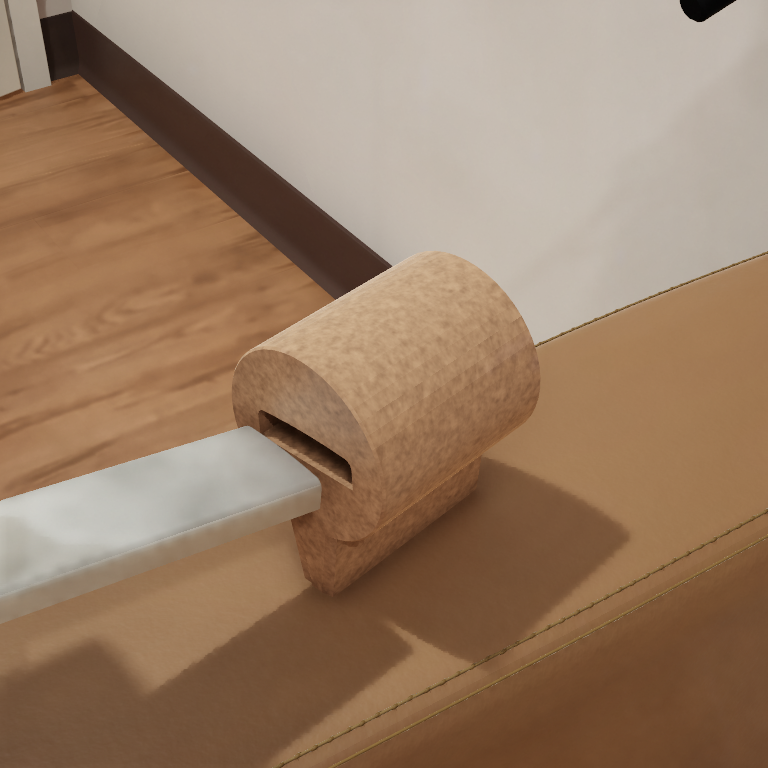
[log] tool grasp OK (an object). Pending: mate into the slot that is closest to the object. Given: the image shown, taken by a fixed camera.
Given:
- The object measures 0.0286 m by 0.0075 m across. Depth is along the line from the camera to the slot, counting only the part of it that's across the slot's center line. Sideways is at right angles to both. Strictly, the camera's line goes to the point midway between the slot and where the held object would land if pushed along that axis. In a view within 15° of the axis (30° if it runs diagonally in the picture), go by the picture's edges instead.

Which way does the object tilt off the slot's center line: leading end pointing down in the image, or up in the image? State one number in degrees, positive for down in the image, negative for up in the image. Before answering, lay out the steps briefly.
Leading end at [283, 463]
50 mm back along its center line: [77, 530]
If it were straight, that would be at [98, 584]
The difference has a component of 56.4 px up in the image
At about 5.06 px/mm, that's 56.4 / 5.06 = 11.1 mm
Its back end leans asin(11.1 / 50) = 13° that way, so its leading end points down in the image
Answer: 13
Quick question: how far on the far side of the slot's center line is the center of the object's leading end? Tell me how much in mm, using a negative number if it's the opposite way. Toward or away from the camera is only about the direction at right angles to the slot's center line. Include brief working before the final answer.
Leading end at [283, 463], slot at [304, 447]
Gap along the axis ≈ 4.8 mm
Pushed straight in, it lands at [298, 452]
Its miss has a component of 7.3 px away from the camera
Scale that way ≈ 2.3 px/mm
Offset = 7.3 / 2.3 = 3.2 mm
Answer: 3.2
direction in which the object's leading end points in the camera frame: [0.77, -0.23, 0.60]
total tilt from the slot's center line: 13°
